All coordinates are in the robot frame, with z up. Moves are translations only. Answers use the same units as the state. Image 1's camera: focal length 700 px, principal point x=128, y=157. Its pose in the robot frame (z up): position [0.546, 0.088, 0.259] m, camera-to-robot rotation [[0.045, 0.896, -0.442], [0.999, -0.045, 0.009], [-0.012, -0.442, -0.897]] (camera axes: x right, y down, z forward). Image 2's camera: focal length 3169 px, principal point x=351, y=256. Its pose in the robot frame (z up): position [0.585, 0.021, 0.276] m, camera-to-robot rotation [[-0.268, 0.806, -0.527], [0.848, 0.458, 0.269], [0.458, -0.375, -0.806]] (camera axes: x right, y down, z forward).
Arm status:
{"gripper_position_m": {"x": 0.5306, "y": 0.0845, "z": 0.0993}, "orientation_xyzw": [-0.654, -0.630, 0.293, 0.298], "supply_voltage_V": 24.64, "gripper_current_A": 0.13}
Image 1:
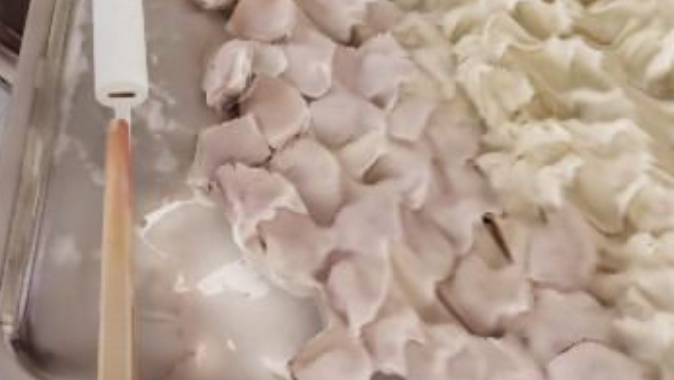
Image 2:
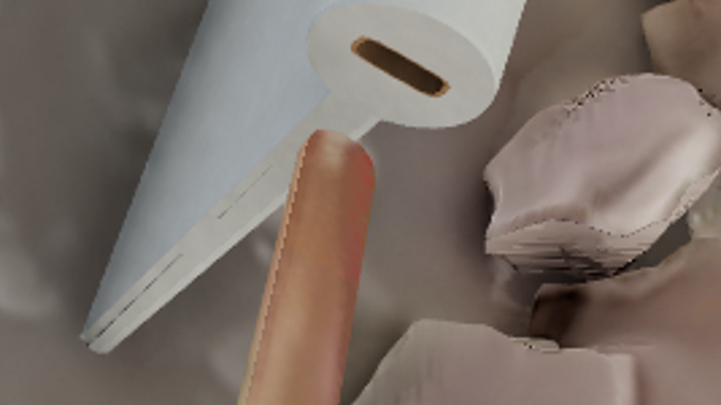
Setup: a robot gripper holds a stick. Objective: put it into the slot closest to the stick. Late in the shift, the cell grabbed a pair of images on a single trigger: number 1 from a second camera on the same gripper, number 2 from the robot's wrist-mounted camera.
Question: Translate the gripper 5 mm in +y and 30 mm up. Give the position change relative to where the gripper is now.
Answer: {"x": 0.0000, "y": 0.0050, "z": 0.0300}
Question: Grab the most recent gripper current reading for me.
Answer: 0.13 A
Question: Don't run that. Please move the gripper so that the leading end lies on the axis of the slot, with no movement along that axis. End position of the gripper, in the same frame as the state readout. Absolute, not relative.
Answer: {"x": 0.5306, "y": 0.0860, "z": 0.1028}
